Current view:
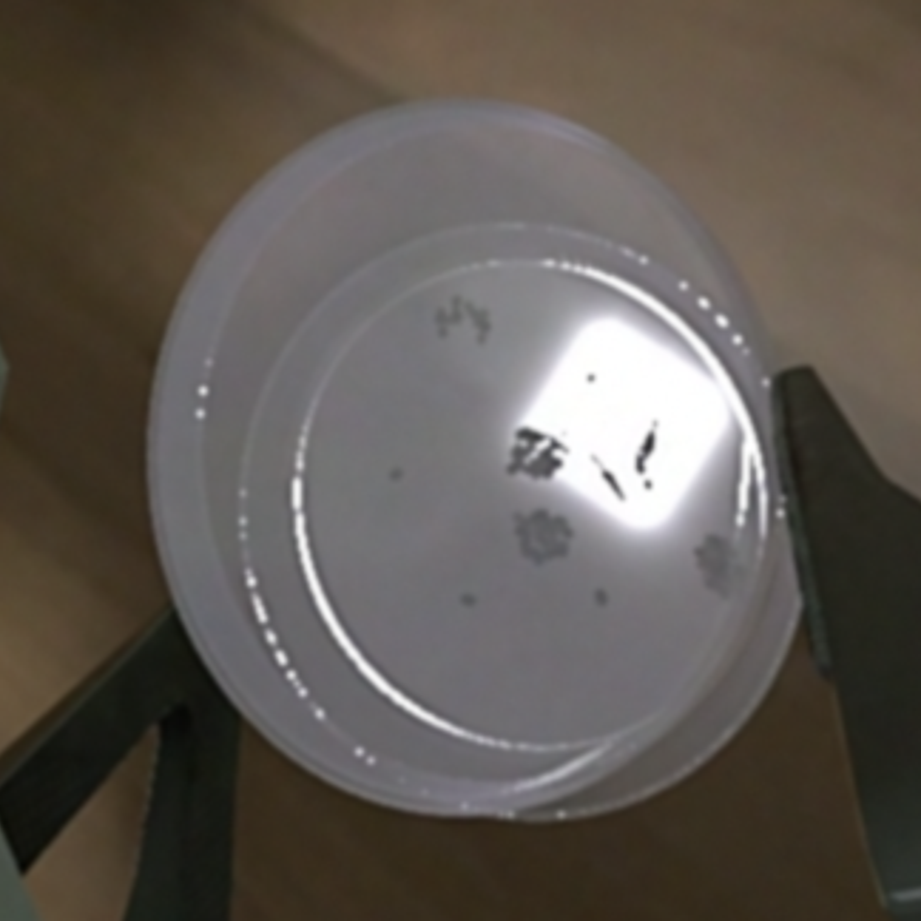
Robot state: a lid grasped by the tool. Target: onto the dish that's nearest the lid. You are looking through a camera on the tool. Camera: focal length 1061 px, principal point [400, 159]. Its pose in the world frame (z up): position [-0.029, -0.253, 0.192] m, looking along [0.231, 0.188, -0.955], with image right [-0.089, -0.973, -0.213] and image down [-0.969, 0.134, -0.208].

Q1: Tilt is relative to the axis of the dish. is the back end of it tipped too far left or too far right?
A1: left

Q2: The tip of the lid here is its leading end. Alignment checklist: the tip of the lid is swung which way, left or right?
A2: right

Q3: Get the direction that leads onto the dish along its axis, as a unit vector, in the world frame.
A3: [0.00, 0.00, -1.00]

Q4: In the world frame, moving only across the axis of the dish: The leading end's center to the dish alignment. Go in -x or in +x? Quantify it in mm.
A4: 12.4 mm -x

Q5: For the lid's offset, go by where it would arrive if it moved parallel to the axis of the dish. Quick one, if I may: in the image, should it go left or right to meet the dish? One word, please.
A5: right

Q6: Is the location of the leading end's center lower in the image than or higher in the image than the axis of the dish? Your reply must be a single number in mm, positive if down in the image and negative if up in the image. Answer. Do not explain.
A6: -11.9

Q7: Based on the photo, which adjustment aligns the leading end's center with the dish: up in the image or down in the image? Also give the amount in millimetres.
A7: 11.9 mm down

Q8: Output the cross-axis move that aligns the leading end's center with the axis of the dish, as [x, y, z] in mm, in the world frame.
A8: [-12.4, -4.5, 0.0]

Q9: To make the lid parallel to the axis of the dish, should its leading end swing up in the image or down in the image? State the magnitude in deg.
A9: 3 deg up

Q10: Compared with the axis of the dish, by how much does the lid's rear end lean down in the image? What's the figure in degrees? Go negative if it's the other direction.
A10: -3

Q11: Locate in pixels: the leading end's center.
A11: [452, 428]

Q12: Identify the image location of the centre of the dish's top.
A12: [508, 503]

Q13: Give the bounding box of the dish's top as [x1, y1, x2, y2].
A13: [240, 221, 809, 818]

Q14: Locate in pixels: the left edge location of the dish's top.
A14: [236, 497]

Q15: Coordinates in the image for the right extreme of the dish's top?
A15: [811, 510]

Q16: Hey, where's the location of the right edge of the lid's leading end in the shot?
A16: [790, 428]

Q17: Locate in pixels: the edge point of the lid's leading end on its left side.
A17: [197, 427]

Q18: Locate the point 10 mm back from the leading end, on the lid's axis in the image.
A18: [420, 426]

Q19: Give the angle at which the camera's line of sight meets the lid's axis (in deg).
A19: 26

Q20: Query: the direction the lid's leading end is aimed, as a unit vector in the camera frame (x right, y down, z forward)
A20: [0.47, 0.23, 0.85]

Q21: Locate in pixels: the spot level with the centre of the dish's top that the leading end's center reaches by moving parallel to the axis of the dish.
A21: [470, 424]

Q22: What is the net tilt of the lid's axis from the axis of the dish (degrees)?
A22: 16
